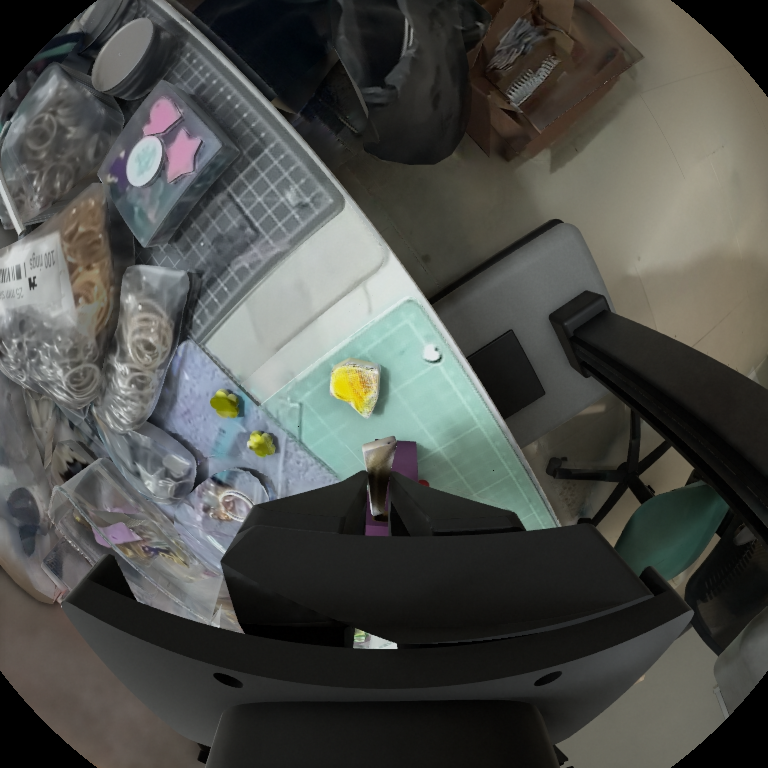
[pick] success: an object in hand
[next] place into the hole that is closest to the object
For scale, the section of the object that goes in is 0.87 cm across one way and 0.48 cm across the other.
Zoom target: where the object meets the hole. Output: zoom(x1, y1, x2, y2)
zoom(310, 430, 420, 540)
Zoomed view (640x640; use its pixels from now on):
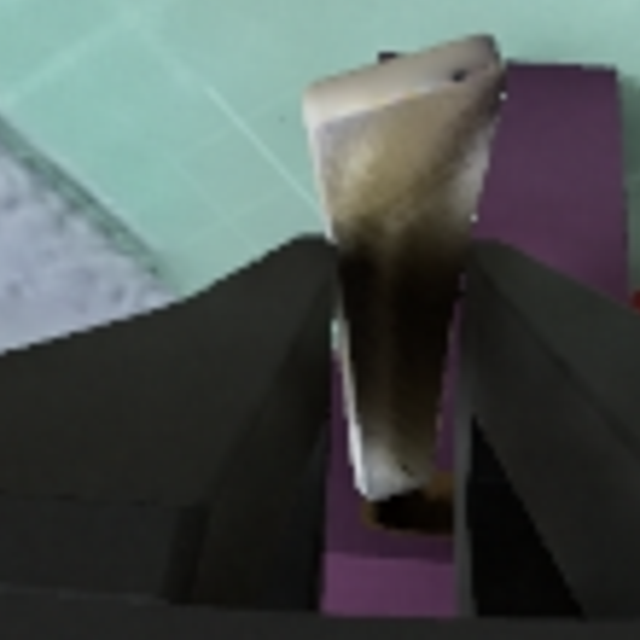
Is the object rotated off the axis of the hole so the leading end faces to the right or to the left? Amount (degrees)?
0 degrees
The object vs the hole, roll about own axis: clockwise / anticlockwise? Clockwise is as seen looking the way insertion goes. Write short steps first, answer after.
Across its leading end, its midline runs from [355, 482] to [428, 470]
Matched to the hole, that would run from [354, 473] to [429, 478]
So it's rolled about 18° anticlockwise
=> anticlockwise
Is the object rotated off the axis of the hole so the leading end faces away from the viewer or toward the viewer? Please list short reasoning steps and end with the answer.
Leading end at [392, 476]
30 mm back along its center line: [402, 207]
If it were straight, that would be at [406, 172]
The difference has a component of 32.4 px toward the viewer
At about 8.68 px/mm, that's 32.4 / 8.68 = 3.7 mm
Its rear end leans asin(3.7 / 30) = 7° that way, so its leading end points away from the viewer
=> away
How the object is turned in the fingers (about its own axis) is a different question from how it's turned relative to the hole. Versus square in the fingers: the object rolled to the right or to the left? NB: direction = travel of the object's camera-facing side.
right
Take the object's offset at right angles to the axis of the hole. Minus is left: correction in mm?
3.7 mm
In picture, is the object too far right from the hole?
No
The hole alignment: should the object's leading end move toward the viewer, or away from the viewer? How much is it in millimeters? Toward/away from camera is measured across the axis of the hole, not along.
1.8 mm away
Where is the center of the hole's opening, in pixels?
[437, 503]
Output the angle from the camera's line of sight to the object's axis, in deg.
38
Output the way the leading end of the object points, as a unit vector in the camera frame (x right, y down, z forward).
[-0.04, 0.86, 0.50]
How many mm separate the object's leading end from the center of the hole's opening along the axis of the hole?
4.7 mm
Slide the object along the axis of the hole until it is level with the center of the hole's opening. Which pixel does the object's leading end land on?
[390, 517]
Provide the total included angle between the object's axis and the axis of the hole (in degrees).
7
